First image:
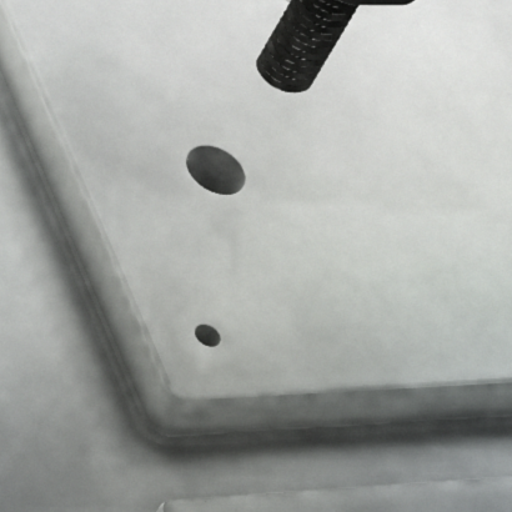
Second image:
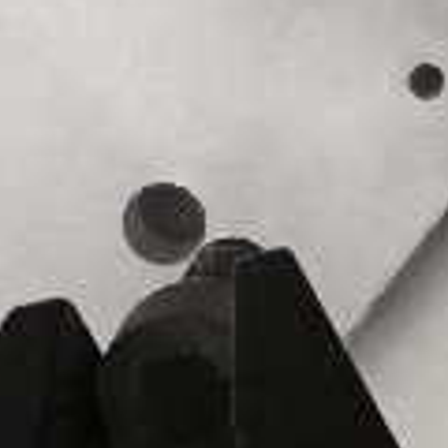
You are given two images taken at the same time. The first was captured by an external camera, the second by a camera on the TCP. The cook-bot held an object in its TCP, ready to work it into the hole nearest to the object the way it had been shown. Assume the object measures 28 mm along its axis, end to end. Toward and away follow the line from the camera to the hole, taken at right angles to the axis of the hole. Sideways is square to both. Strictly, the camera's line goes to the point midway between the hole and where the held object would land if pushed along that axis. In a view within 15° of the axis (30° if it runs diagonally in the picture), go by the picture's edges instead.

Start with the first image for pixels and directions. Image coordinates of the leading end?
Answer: [283, 72]

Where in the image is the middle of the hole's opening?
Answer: [216, 169]

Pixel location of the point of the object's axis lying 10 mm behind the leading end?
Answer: [313, 22]

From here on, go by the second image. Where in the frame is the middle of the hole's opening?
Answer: [164, 224]

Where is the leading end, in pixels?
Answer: [233, 281]

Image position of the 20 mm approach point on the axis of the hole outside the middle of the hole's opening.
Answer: [129, 276]

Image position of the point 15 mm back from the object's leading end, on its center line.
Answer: [210, 338]

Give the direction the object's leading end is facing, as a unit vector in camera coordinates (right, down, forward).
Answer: [0.08, -0.18, 0.98]

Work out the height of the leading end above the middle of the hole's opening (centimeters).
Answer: 3.13

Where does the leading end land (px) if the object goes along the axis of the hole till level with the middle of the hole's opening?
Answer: [269, 198]

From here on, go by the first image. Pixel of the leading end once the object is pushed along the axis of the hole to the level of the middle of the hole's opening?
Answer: [194, 220]

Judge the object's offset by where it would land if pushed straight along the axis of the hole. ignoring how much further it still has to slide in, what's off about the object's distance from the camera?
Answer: it's too close

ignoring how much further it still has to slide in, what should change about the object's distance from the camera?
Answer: make it farther
